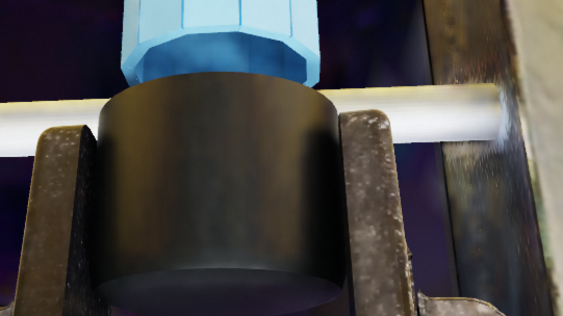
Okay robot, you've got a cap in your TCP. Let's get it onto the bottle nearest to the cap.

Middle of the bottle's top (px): [221, 75]
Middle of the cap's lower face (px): [218, 123]
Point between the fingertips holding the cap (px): [214, 142]
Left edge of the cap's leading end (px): [99, 124]
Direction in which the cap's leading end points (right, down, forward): [-0.01, -0.92, 0.40]
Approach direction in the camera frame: [-0.01, -0.91, 0.41]
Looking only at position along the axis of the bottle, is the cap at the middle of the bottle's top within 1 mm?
No
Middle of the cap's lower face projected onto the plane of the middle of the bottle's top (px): [218, 79]
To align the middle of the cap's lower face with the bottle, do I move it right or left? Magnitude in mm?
Right, 0.6 mm
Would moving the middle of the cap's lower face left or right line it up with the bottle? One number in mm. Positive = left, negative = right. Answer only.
-0.6
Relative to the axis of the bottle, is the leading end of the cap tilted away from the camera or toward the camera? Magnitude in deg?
Toward, 1°
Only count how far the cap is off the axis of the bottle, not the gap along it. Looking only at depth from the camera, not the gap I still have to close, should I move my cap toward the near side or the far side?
Toward the near side.
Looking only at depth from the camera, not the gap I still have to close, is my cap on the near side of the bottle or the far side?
It's on the far side.
